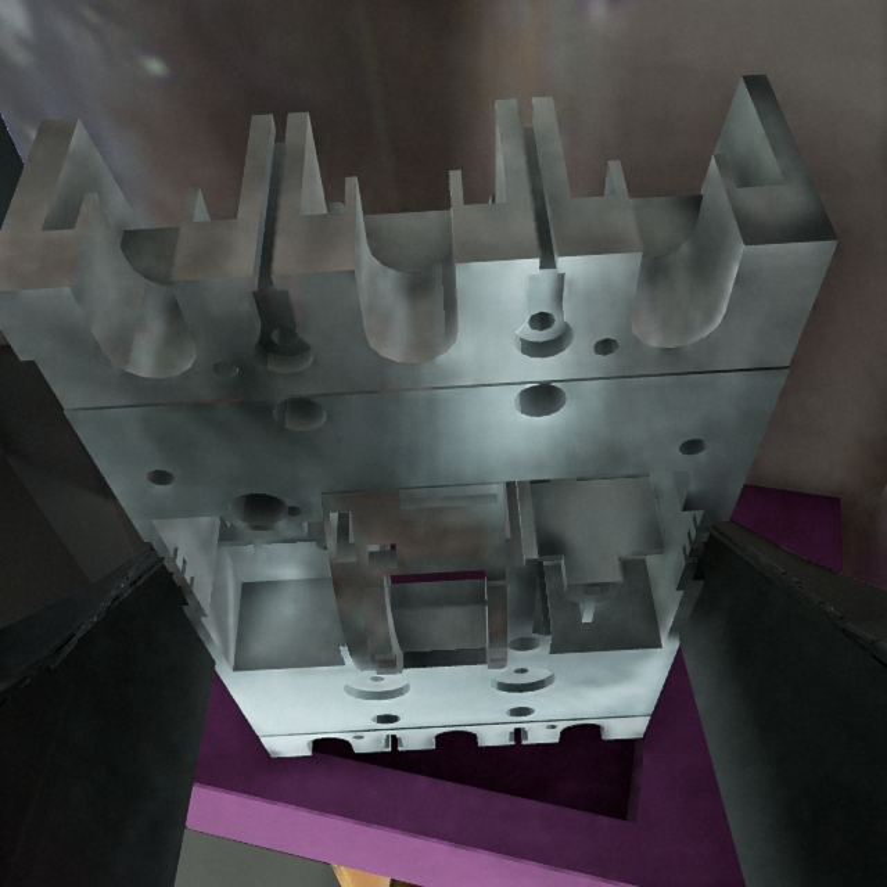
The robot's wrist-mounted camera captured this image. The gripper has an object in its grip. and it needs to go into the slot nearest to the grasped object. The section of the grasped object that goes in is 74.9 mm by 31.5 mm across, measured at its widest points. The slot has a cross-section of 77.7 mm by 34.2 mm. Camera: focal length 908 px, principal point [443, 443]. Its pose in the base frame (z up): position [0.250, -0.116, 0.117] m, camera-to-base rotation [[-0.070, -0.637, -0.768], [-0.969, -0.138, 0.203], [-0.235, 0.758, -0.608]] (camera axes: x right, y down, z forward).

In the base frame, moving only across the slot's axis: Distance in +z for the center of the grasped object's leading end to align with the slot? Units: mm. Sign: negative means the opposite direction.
4.1
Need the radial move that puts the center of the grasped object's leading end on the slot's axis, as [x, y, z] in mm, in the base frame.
[0.0, -2.1, 4.1]
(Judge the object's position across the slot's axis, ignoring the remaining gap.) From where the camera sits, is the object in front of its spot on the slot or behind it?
behind
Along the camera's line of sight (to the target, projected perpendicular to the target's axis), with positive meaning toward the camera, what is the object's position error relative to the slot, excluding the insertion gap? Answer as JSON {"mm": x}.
{"mm": -4.6}
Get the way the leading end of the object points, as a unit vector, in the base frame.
[-1.00, 0.04, -0.06]
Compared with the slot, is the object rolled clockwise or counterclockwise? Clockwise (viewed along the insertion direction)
Counterclockwise
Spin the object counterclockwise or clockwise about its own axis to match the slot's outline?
Clockwise
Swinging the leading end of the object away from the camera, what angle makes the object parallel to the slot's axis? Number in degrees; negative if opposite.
-4
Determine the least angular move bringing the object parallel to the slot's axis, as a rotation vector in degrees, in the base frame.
[0, 3, 2]
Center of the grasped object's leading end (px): [453, 674]
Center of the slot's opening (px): [458, 699]
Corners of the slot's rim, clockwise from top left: [311, 597], [653, 661], [636, 823], [258, 739]
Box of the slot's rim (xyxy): [258, 597, 653, 823]
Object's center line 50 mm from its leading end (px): [441, 560]
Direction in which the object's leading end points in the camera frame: [0.05, 0.59, 0.81]
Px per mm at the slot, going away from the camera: 4.5
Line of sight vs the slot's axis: 24°
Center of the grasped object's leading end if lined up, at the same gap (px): [458, 694]
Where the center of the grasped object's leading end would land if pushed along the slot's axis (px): [453, 680]
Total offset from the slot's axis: 4.6 mm
